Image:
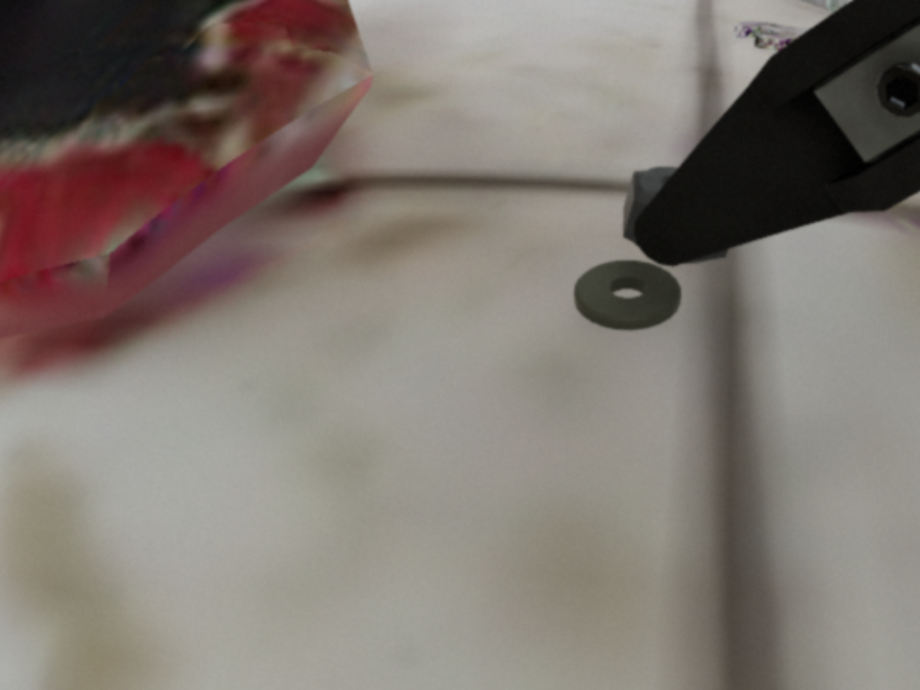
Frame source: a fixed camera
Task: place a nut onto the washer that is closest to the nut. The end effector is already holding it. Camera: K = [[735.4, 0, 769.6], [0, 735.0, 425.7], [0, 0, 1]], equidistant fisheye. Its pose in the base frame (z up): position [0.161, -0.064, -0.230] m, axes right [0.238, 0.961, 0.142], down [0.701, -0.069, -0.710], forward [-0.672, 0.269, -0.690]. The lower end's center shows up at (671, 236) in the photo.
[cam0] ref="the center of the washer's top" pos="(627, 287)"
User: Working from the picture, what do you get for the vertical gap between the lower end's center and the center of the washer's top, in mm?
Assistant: 6.9
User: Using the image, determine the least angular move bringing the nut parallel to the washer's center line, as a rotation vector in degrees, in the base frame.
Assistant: [11, -3, 0]
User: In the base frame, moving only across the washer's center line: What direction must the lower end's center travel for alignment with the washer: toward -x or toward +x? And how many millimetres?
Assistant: 2.6 mm +x
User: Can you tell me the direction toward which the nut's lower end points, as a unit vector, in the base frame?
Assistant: [-0.04, -0.20, -0.98]
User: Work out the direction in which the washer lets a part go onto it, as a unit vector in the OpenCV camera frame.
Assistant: [-0.14, 0.71, 0.69]
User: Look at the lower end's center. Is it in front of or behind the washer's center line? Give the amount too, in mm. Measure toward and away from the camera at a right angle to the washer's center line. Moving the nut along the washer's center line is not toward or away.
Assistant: 3.5 mm behind
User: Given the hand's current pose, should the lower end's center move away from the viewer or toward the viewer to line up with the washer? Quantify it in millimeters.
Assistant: 3.5 mm toward
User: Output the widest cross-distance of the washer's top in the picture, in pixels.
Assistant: 108
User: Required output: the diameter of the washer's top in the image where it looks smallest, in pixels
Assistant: 60
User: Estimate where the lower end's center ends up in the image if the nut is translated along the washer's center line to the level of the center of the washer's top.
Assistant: (668, 275)
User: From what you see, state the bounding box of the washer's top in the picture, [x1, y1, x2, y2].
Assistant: [573, 258, 681, 319]
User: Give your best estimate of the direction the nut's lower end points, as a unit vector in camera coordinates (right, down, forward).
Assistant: [-0.34, 0.68, 0.65]
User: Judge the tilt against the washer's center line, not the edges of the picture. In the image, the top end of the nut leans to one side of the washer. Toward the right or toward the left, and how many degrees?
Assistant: Toward the right, 11.6°
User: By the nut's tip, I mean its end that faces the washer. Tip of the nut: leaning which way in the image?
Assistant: Left
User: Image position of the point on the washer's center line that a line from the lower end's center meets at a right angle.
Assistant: (629, 246)
